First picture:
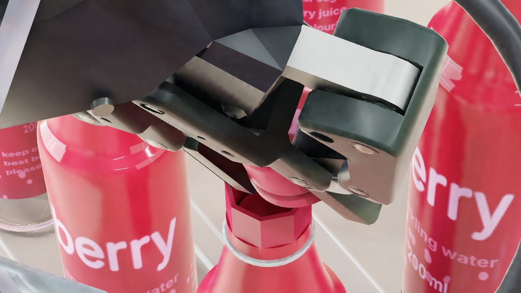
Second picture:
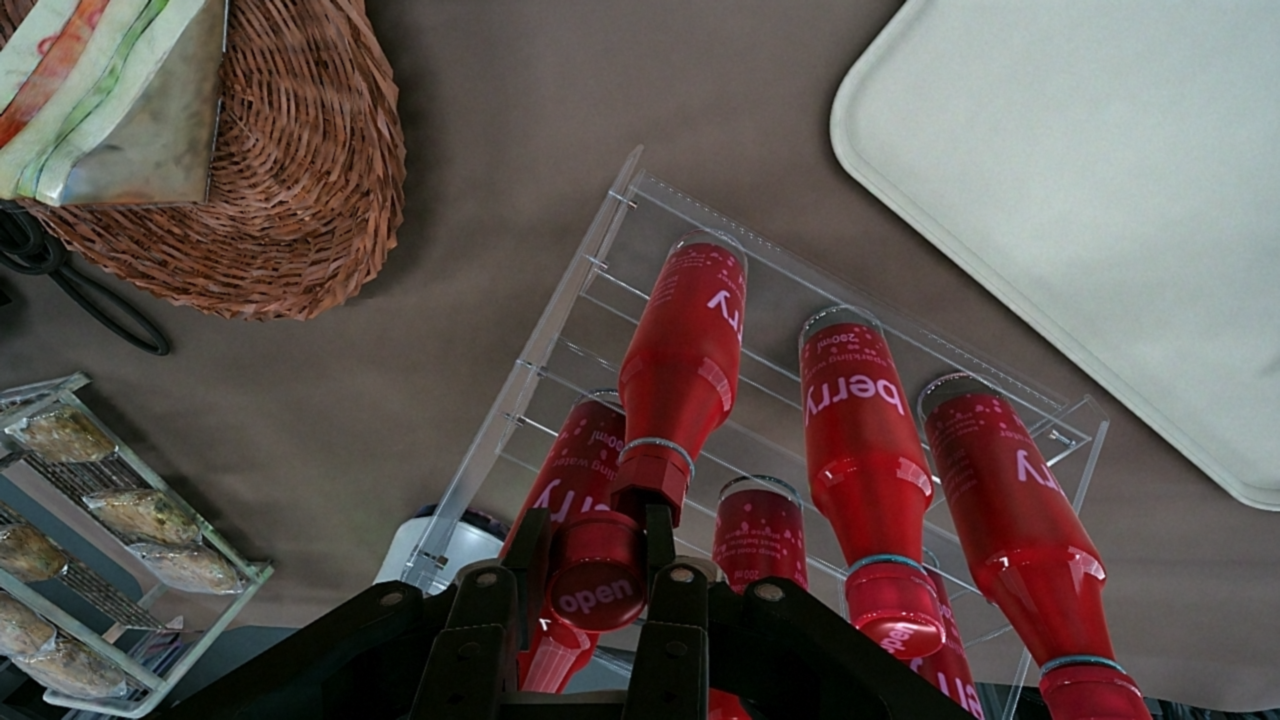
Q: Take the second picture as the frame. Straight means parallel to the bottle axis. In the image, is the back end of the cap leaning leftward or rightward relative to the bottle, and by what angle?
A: Rightward, 10°
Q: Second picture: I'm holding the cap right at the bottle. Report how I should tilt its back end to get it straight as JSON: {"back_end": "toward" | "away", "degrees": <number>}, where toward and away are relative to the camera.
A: {"back_end": "away", "degrees": 15}
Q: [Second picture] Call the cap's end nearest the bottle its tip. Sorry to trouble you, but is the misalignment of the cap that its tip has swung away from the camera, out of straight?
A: Yes
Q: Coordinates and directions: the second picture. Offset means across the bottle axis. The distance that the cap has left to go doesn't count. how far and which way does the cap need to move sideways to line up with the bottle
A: 9.8 mm right
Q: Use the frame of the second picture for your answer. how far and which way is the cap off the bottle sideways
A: 9.8 mm left
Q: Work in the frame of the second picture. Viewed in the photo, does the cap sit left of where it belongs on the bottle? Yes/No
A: Yes
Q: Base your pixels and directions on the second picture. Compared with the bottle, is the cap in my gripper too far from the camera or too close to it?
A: It's too far from the camera.
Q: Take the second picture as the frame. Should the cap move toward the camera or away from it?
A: toward
